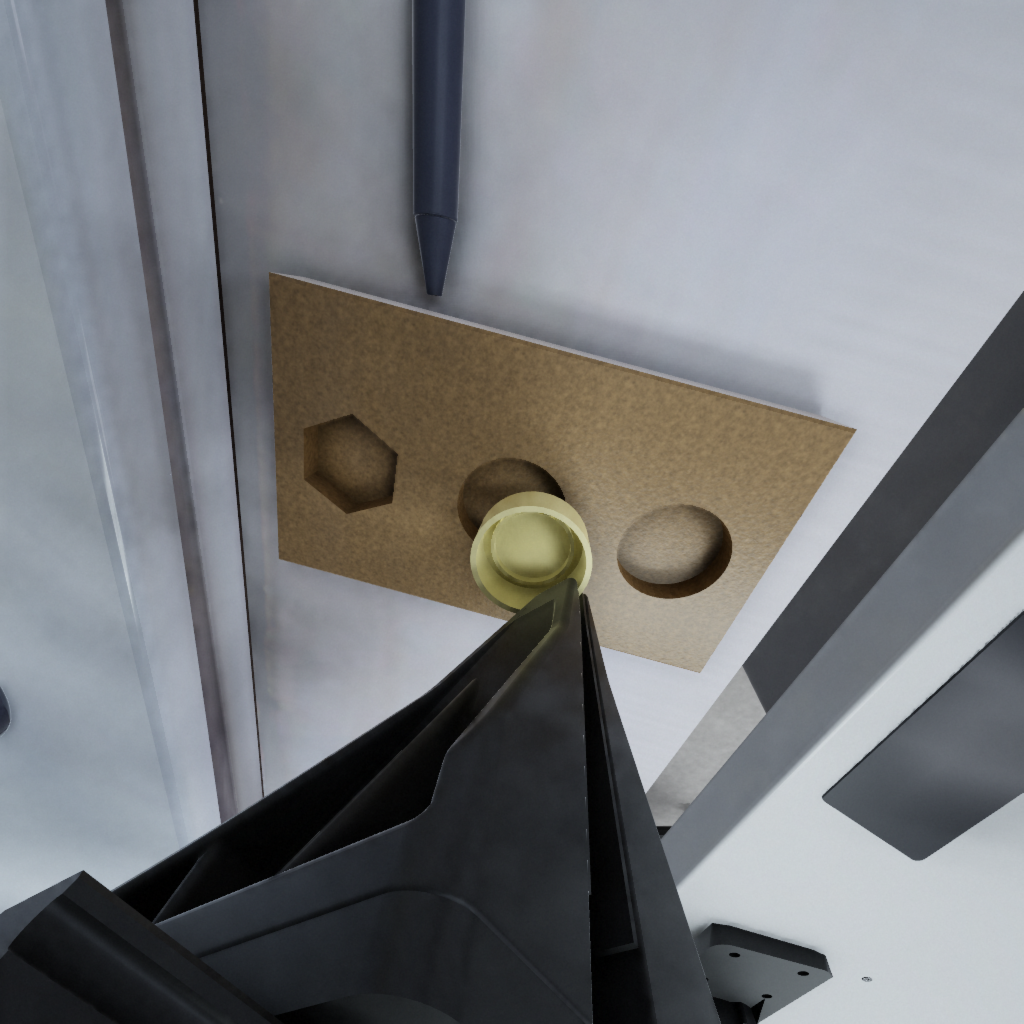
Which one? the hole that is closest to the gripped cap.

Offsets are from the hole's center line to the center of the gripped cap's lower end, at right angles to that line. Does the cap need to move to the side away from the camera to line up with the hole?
No
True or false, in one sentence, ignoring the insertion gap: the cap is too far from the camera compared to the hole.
True, it is too far from the camera.
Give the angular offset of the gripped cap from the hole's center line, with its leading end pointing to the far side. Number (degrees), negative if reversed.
6
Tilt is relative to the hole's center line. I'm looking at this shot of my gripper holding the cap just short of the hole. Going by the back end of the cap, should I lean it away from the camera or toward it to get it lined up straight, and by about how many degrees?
Away from the camera, 6°
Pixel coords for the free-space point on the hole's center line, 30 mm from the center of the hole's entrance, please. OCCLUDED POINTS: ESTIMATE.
(495, 565)
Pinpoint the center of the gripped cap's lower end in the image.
(532, 542)
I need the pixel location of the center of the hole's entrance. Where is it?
(511, 510)
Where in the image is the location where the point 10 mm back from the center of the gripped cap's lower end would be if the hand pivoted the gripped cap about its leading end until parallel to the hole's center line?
(530, 561)
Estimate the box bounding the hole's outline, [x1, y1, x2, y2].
[457, 458, 566, 557]
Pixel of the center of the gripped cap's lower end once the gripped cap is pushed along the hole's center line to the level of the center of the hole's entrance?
(535, 527)
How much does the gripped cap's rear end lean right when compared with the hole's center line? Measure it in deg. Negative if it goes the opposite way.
0
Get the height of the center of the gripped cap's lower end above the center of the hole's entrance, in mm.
9.0 mm
